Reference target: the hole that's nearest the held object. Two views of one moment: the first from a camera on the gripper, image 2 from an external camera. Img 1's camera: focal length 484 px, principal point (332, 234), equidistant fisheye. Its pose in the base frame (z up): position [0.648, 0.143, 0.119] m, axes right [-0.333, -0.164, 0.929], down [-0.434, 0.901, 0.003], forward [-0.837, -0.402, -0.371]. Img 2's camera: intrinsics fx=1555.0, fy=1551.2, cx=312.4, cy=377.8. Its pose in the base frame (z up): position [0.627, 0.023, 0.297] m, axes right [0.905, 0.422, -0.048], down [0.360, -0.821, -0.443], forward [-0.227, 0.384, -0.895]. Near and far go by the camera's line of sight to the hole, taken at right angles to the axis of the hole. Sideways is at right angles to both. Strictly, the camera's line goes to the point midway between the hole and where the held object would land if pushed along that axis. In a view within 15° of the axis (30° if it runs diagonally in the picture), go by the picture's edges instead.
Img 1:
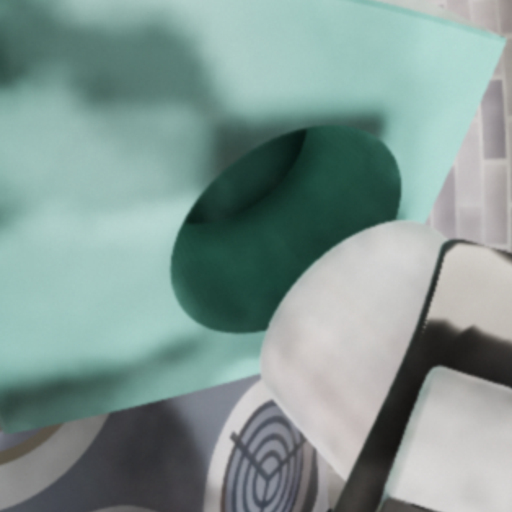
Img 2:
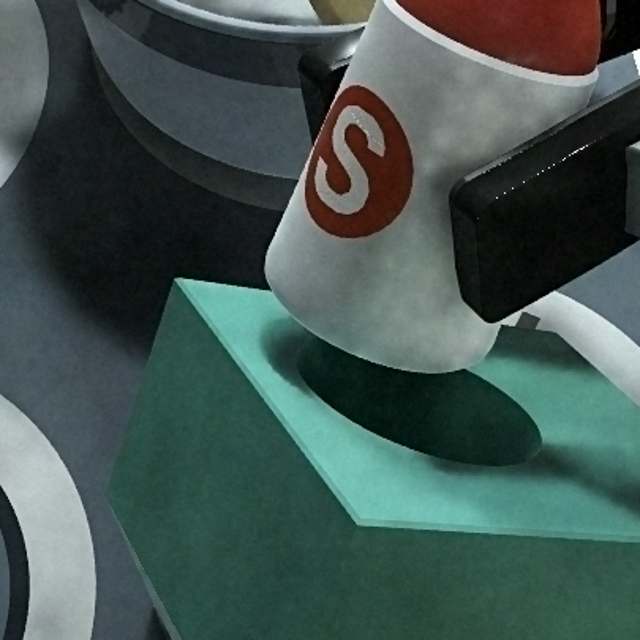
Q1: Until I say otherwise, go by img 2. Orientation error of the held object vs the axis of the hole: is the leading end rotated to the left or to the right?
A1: left
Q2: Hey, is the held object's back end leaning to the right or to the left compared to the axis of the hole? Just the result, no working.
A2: right
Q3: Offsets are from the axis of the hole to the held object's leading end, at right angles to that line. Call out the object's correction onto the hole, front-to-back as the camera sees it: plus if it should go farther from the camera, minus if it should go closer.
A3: -2.2 mm
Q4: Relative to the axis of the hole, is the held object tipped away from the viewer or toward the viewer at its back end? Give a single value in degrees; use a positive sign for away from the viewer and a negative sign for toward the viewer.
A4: -6
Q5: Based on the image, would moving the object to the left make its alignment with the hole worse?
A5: Yes
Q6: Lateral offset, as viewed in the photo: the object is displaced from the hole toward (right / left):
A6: Left
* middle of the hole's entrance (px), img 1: (296, 242)
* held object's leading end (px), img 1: (354, 314)
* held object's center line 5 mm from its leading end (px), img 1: (374, 334)
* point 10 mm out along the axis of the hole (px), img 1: (331, 288)
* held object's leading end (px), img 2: (375, 310)
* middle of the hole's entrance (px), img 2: (419, 396)
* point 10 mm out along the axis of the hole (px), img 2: (442, 338)
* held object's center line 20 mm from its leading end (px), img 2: (423, 193)
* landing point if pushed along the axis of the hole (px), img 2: (354, 366)
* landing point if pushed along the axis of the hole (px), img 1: (323, 274)
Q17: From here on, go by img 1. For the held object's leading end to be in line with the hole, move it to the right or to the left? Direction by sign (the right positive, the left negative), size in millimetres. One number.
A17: -0.3
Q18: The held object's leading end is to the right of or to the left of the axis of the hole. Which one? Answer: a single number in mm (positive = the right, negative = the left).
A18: 0.3
